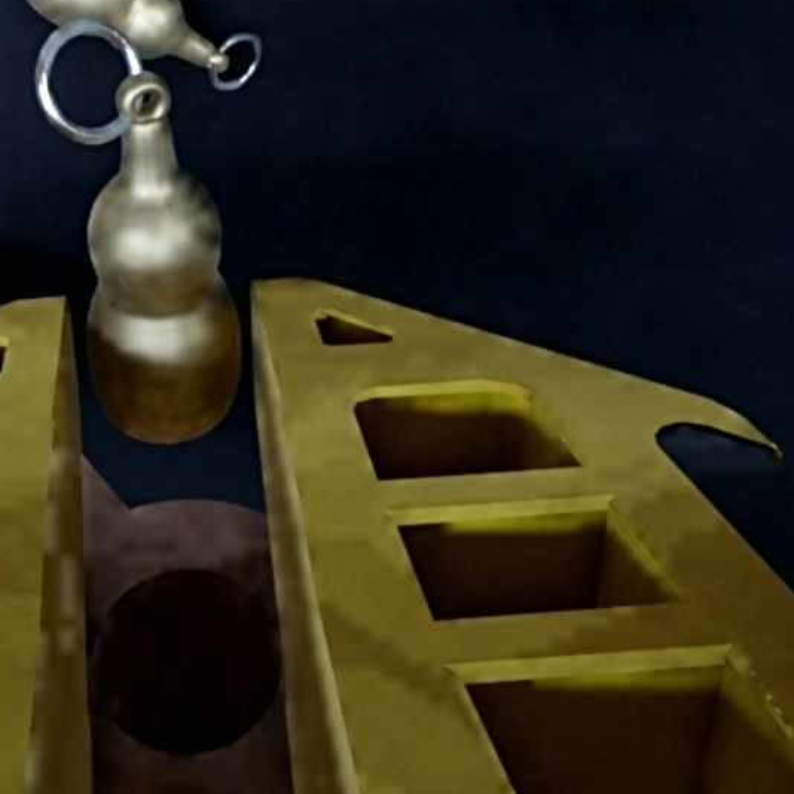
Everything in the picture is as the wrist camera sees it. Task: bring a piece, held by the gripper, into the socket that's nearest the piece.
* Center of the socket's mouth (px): x=186, y=654
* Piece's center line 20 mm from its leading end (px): x=149, y=166
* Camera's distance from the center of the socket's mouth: 11.1 cm
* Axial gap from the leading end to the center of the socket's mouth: 23.1 mm
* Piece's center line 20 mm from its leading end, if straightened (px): x=152, y=169
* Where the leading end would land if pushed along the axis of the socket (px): x=185, y=623
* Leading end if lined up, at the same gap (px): x=170, y=424
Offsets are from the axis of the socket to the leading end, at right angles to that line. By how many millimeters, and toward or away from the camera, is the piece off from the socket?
2.6 mm away from the camera.
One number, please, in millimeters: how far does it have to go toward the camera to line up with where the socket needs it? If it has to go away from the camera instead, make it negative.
+2.6 mm
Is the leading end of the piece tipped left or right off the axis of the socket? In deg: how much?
1° right
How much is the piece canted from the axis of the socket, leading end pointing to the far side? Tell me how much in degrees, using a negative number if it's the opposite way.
-1
